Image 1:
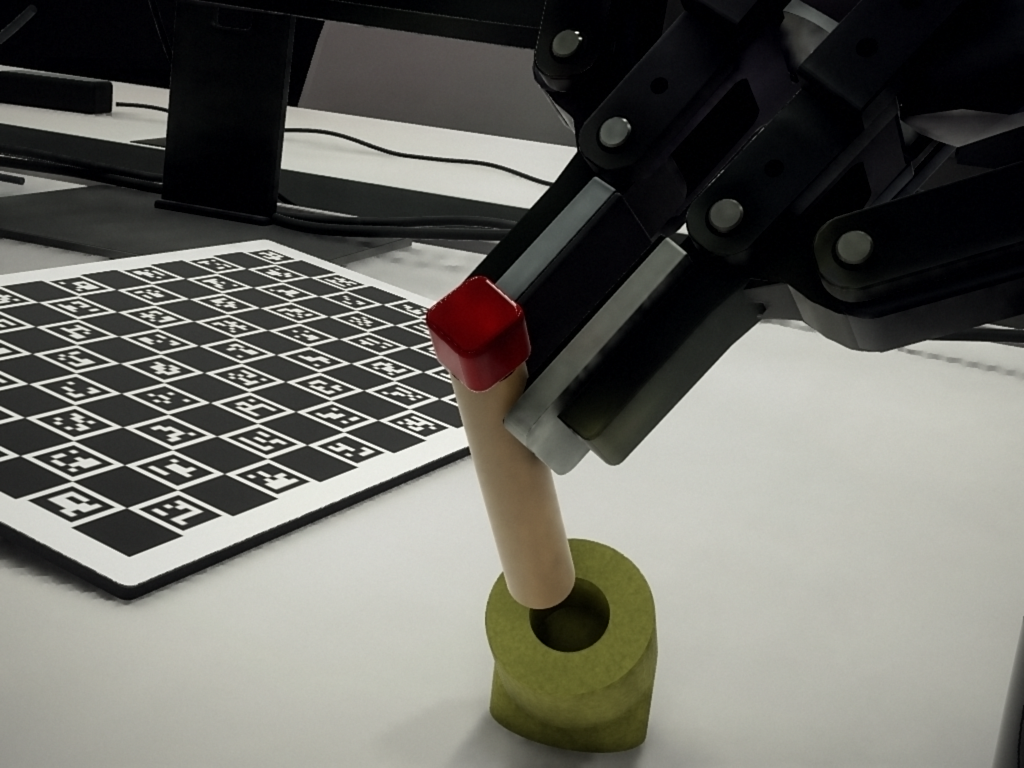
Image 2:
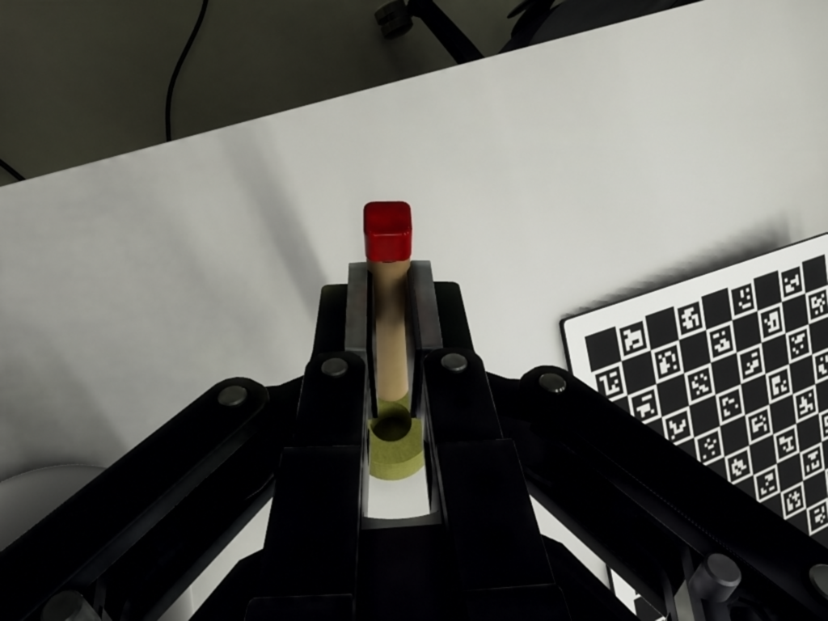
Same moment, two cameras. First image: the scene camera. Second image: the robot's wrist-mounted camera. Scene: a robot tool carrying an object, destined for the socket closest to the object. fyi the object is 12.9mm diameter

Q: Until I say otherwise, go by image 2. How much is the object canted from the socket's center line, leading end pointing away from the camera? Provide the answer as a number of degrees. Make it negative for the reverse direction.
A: 0

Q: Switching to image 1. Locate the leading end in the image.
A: x=540, y=576

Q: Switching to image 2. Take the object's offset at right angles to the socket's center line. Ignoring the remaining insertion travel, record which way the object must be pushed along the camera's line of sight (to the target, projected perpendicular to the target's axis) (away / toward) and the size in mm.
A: Toward, 4.2 mm

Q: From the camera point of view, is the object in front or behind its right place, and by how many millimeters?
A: Behind, 4.2 mm

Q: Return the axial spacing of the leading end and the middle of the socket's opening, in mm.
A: 22.9

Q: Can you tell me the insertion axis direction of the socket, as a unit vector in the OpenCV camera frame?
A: [-0.01, 0.57, 0.82]

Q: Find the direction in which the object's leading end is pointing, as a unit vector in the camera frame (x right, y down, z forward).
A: [-0.03, 0.57, 0.82]

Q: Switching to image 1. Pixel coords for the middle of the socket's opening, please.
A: x=569, y=614

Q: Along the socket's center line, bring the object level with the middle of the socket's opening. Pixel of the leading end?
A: x=551, y=625

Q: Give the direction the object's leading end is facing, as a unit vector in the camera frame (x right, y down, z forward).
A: [0.13, 0.54, 0.83]

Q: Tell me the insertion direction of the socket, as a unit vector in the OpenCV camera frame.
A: [0.11, 0.54, 0.84]

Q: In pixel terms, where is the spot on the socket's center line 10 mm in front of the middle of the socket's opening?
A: x=565, y=593

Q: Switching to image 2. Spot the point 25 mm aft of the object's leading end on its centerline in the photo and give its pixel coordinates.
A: x=390, y=349

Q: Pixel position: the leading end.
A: x=390, y=384

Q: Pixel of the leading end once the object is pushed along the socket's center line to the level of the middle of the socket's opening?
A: x=392, y=411

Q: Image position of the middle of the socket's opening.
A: x=390, y=421

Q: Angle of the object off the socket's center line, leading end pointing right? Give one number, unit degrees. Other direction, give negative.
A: -1
